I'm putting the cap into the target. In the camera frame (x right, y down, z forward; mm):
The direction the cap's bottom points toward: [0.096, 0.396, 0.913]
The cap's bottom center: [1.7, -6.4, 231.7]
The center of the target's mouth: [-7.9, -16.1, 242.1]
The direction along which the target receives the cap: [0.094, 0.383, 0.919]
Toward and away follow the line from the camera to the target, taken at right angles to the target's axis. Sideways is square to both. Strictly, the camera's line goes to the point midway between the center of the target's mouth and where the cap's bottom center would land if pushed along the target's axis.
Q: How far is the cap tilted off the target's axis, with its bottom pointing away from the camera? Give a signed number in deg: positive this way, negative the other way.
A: -1
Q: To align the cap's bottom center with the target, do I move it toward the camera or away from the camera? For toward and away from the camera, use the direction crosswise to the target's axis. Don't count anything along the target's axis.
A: away
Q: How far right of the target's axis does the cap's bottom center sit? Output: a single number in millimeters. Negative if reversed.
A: 7.0
